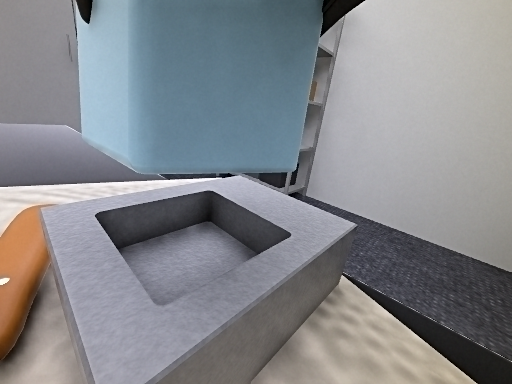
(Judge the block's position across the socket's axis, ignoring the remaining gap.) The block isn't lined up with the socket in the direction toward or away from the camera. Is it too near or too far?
Too near

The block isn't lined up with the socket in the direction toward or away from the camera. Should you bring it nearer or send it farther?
Farther

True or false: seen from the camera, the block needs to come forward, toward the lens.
False

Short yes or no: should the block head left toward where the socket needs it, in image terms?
No

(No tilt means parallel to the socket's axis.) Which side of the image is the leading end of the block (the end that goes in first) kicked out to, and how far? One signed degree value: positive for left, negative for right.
2.3°

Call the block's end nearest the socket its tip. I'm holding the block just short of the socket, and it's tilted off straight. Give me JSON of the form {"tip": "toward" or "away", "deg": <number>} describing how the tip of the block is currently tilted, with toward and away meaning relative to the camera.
{"tip": "toward", "deg": 6.5}
